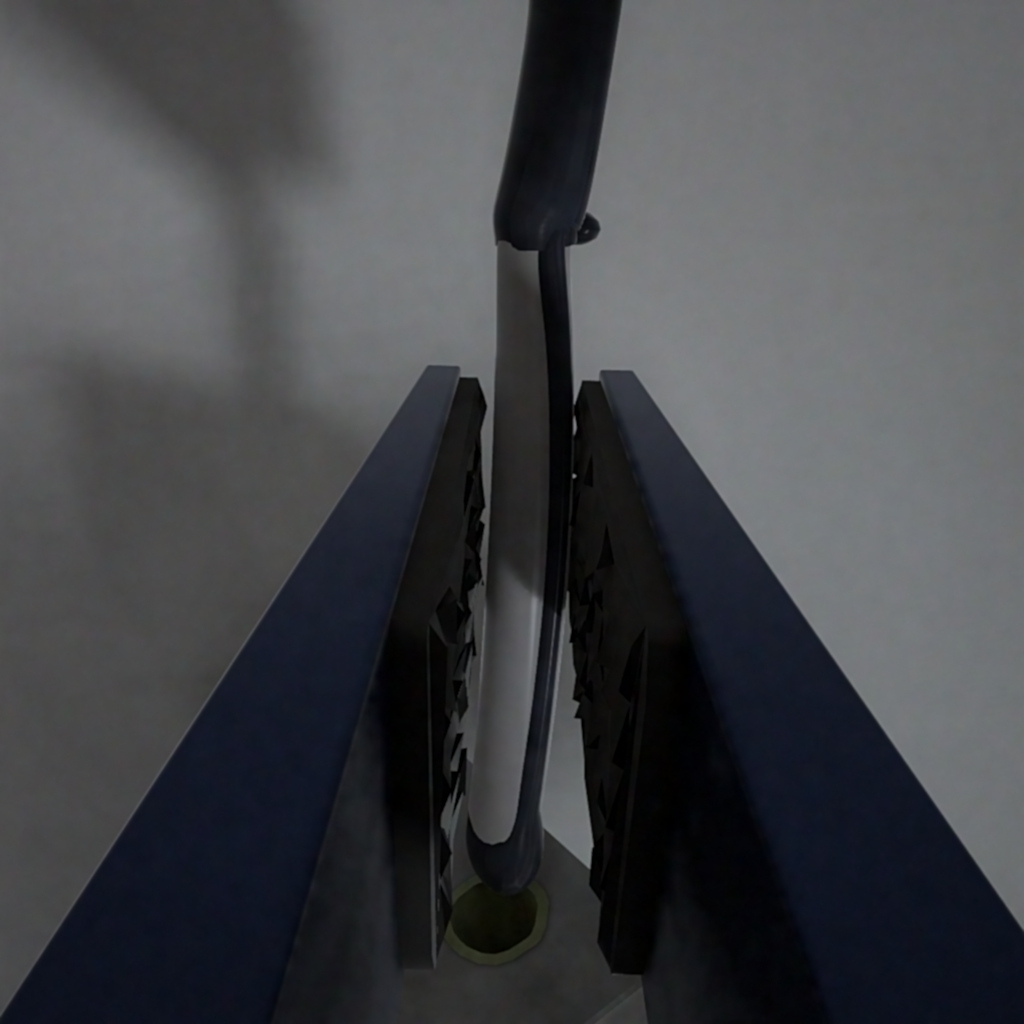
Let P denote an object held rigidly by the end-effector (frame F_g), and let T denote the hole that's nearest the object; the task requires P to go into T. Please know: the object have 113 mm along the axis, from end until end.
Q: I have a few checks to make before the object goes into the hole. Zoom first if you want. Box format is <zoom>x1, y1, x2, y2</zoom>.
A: <zoom>350, 604, 770, 1024</zoom>
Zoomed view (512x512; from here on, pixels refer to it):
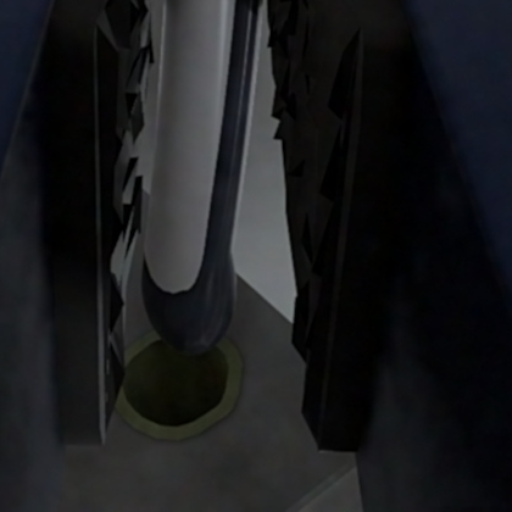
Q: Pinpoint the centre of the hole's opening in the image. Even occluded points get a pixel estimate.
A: (175, 378)
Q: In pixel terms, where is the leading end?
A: (186, 326)
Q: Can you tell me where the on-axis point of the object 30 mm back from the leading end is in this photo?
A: (199, 101)
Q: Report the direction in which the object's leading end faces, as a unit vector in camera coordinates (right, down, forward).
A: [-0.05, 0.91, 0.41]
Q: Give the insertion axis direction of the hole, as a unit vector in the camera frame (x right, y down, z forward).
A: [0.16, 0.93, 0.33]
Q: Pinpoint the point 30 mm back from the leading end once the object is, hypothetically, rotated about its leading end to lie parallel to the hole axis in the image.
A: (136, 90)
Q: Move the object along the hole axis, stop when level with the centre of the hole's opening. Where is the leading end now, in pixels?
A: (196, 375)
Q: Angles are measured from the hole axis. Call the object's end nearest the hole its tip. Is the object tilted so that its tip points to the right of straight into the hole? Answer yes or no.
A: no
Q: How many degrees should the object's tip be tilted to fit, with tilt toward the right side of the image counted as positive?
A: 11°
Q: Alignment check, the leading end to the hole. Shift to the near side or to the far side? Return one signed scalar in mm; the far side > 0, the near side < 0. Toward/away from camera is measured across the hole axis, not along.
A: 0.5
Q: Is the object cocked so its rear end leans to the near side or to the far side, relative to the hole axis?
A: near side
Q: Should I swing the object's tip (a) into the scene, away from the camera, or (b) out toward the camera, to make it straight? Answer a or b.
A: b
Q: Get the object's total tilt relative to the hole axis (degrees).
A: 13 degrees
